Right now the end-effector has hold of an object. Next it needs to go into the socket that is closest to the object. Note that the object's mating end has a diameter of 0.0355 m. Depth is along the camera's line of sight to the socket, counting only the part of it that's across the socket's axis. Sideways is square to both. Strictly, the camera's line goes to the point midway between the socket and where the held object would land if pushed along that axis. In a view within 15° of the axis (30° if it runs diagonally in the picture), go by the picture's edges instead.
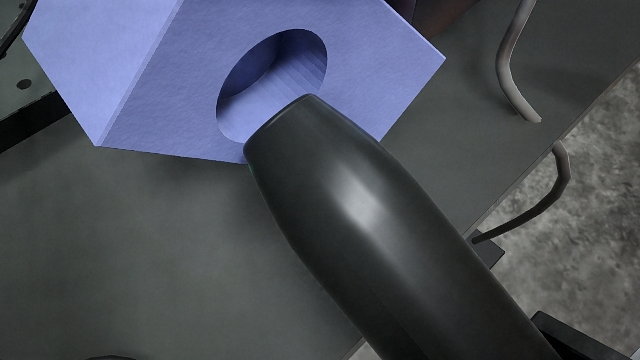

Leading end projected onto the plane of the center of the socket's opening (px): [259, 102]
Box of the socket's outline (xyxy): [215, 28, 327, 142]
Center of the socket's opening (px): [274, 90]
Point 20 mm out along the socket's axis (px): [319, 134]
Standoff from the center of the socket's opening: 0.0077 m
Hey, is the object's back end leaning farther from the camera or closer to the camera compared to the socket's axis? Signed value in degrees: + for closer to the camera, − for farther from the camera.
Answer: -27.4
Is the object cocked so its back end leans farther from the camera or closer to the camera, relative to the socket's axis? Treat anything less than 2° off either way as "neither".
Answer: Farther
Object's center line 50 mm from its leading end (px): [390, 259]
